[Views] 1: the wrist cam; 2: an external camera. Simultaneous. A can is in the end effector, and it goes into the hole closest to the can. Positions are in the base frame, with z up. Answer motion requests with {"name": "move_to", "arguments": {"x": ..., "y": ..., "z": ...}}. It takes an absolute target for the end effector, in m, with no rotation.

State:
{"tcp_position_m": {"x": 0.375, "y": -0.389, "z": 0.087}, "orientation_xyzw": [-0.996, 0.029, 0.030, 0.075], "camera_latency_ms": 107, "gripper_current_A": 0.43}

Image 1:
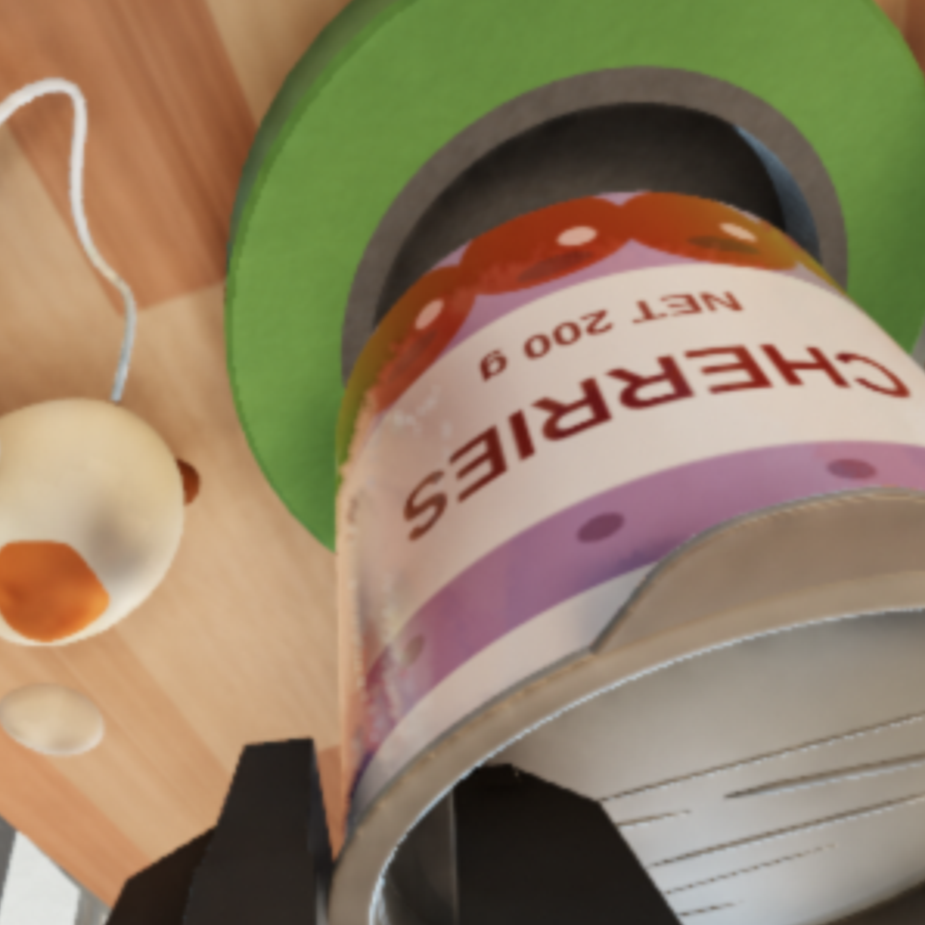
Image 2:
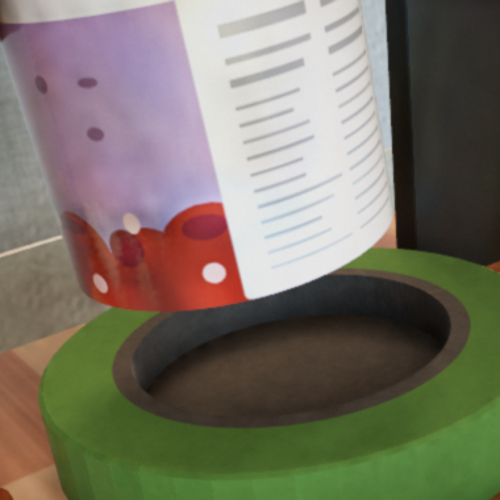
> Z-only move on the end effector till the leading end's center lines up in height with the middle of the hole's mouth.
{"name": "move_to", "arguments": {"x": 0.375, "y": -0.389, "z": 0.063}}

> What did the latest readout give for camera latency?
107 ms

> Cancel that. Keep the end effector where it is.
{"name": "move_to", "arguments": {"x": 0.375, "y": -0.389, "z": 0.087}}
